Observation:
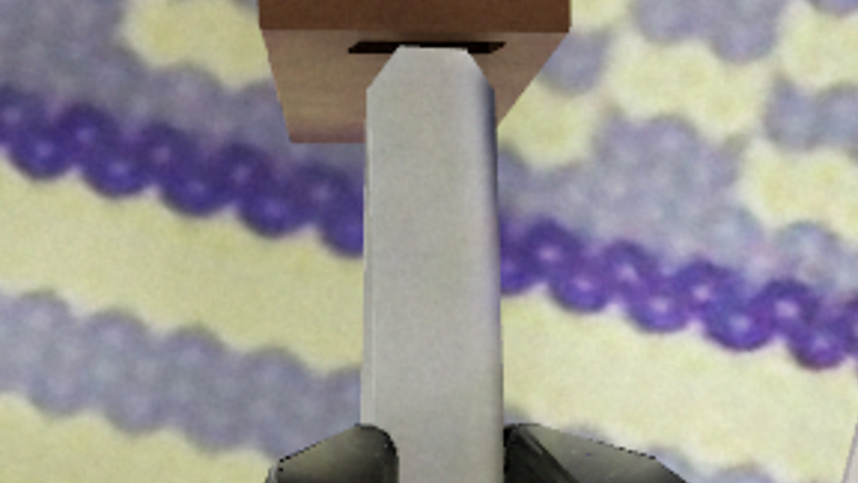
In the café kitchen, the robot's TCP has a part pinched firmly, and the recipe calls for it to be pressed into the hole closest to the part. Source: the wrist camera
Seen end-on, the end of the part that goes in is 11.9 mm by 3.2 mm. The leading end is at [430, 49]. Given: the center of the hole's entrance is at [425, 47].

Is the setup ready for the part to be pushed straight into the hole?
No. Turn the part 5.3° counterclockwise, as seen from its back end. Then push it straight in.

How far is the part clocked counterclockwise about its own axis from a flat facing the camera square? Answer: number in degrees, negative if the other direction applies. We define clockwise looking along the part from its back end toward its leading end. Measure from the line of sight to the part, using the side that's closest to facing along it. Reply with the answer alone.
-9.6

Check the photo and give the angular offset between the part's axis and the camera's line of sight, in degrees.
76.6°

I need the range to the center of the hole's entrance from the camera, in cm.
10.4 cm

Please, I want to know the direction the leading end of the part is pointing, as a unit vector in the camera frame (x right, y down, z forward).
[-0.01, -1.00, 0.02]

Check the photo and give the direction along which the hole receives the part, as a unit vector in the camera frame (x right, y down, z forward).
[-0.01, -1.00, 0.02]

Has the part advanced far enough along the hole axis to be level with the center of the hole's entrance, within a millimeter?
yes

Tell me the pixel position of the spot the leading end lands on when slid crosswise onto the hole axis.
[425, 50]

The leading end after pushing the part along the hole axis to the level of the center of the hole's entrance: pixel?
[430, 46]

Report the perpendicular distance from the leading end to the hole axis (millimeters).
0 mm
